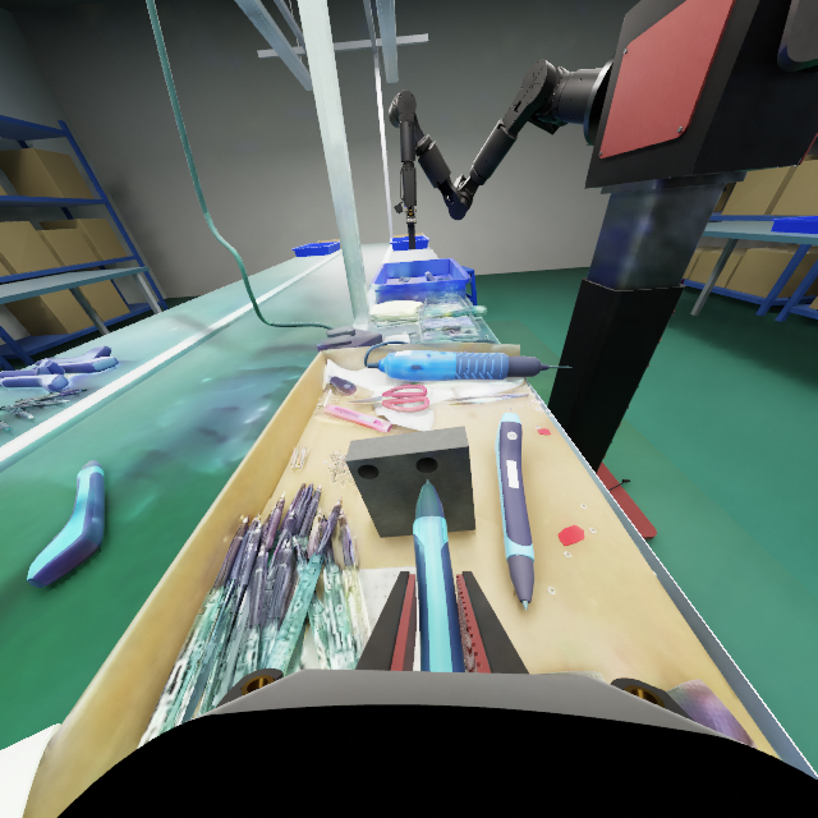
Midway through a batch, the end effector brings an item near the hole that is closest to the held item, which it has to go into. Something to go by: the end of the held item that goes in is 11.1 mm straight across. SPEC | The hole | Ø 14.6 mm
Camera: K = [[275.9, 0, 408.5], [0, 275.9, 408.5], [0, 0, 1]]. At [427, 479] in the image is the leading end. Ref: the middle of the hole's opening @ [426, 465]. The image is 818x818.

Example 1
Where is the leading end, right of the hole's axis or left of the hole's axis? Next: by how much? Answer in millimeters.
0.0 mm
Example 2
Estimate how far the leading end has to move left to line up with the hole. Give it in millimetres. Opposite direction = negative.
0.0
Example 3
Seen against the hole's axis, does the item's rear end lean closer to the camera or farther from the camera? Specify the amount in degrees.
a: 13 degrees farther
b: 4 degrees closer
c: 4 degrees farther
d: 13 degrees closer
c
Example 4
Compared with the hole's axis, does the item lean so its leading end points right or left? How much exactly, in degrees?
0 degrees
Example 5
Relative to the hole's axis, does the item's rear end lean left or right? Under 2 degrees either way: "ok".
ok
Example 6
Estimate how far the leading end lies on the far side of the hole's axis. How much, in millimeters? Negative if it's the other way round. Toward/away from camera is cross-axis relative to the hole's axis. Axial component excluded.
9.9
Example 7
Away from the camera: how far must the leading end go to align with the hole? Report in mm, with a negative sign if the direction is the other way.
-9.9
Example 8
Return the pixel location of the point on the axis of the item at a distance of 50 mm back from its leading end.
[430, 558]
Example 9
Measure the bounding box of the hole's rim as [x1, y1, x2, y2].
[415, 457, 438, 472]
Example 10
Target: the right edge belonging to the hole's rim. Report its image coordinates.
[438, 465]
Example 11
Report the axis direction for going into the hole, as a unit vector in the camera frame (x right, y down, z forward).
[0.02, -0.58, 0.81]
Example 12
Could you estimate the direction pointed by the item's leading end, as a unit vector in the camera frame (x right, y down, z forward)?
[0.02, -0.64, 0.77]
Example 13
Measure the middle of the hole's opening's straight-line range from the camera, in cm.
18.7 cm
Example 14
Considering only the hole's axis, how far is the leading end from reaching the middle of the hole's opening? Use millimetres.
3.8 mm
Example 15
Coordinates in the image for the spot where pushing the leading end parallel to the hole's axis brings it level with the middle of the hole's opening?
[427, 475]
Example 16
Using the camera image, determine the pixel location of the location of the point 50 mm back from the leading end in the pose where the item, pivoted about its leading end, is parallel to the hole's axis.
[430, 555]
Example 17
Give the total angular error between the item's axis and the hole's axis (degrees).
4 degrees
